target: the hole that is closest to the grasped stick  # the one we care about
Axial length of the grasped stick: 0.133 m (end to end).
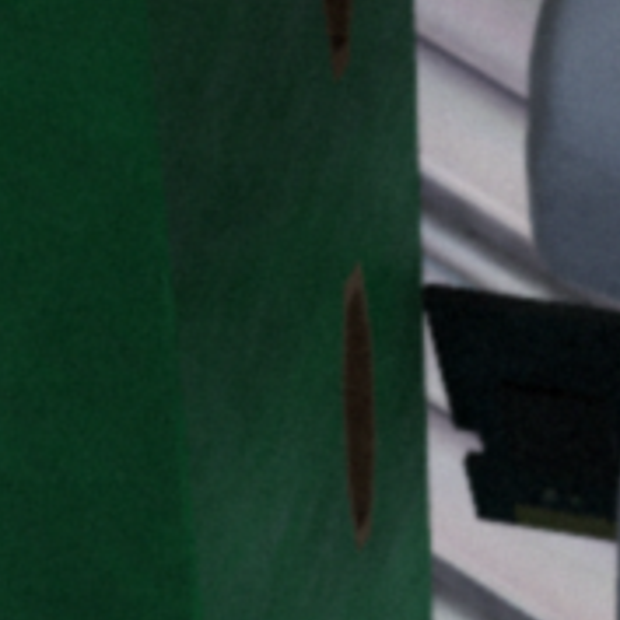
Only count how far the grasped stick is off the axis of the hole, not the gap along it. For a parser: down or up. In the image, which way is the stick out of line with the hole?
up
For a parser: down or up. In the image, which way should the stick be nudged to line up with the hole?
down
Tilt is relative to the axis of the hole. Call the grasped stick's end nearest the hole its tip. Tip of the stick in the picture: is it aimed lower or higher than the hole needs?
lower
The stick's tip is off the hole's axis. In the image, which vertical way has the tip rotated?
Down
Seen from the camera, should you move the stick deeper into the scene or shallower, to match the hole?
Shallower
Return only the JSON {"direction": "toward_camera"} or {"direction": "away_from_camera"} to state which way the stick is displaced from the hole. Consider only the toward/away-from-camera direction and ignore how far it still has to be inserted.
{"direction": "away_from_camera"}
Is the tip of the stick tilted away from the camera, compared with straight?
Yes
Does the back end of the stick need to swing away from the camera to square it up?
Yes
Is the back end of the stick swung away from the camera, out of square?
No
